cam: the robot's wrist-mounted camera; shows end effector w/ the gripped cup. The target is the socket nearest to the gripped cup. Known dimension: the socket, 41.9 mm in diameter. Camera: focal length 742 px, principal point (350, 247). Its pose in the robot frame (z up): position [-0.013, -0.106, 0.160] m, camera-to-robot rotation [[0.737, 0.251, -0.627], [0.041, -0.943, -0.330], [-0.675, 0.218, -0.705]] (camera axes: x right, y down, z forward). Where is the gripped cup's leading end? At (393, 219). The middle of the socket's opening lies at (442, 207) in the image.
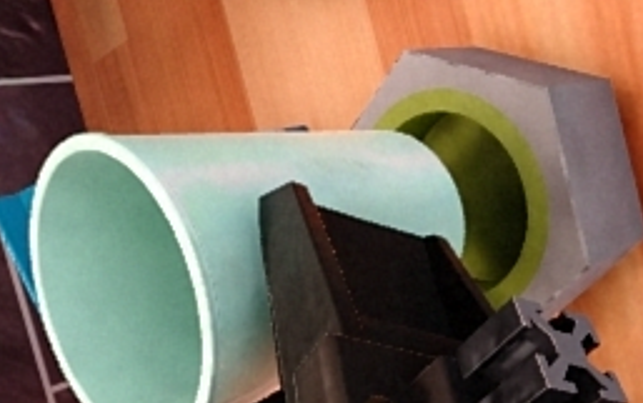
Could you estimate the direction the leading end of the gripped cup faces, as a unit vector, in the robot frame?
[-0.01, -0.02, -1.00]
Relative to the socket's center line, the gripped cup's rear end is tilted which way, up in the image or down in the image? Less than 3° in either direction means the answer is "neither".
neither
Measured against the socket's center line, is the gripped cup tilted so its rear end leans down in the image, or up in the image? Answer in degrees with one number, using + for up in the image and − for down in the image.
1
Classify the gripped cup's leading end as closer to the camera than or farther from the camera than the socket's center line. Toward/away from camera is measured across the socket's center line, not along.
Farther
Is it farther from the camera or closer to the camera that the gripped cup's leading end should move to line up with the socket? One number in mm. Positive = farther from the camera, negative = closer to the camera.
-2
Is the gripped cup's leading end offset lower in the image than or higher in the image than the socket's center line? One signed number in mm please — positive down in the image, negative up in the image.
-1
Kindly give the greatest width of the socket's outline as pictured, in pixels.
191 px
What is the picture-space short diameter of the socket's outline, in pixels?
153 px
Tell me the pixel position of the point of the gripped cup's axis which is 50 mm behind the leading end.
(198, 274)
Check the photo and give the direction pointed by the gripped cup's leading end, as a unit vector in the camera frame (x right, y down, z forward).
[0.67, -0.20, 0.72]
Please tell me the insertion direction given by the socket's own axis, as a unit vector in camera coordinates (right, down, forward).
[0.67, -0.22, 0.71]
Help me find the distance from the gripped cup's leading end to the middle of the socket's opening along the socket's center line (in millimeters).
14 mm
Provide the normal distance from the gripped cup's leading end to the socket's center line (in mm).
2 mm
